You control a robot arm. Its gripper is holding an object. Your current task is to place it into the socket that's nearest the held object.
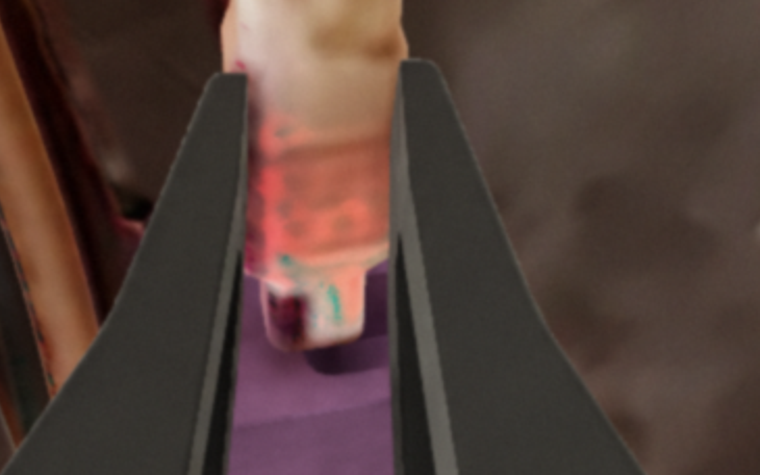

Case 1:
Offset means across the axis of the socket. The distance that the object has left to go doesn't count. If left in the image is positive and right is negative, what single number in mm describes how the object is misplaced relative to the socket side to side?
+7.3 mm

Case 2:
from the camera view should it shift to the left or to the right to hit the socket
to the right

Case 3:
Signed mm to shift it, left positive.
-7.3 mm

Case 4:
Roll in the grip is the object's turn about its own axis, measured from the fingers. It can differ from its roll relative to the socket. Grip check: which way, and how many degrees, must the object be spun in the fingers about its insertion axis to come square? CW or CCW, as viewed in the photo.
CW 11°

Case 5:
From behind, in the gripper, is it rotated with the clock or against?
against

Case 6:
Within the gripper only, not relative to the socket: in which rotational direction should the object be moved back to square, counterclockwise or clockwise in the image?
Clockwise

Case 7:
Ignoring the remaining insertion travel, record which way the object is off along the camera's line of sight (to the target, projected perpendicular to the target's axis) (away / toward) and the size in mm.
Toward, 4.3 mm
